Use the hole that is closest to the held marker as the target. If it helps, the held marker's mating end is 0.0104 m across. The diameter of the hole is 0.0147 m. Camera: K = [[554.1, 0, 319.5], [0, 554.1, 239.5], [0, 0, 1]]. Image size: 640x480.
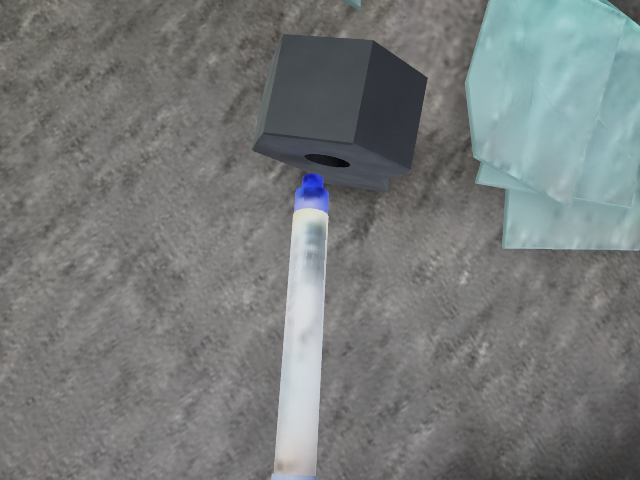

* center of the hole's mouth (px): [327, 160]
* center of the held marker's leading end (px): [313, 178]
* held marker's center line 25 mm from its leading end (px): [308, 251]
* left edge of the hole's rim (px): [304, 156]
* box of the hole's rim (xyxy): [304, 153, 350, 167]
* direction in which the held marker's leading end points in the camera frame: [0.05, -0.92, 0.38]
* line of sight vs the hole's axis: 78 degrees
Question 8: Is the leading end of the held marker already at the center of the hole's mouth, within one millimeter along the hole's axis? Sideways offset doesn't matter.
no
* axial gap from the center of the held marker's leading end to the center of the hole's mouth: 6.1 mm
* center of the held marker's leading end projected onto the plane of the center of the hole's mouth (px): [316, 160]
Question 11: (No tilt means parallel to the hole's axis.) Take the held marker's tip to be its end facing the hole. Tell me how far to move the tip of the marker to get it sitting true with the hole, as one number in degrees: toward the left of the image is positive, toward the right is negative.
-7°
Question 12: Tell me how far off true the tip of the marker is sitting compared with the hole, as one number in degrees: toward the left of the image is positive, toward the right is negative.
7°
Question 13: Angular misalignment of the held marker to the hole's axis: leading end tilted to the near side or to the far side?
far side
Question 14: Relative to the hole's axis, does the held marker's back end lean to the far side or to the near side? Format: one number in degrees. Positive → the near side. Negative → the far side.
19
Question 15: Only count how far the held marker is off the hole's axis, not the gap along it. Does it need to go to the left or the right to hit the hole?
right
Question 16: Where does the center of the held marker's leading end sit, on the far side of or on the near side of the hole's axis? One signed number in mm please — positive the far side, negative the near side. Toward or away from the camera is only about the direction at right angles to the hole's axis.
1.9
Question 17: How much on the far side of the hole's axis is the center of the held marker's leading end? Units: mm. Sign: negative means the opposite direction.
1.9
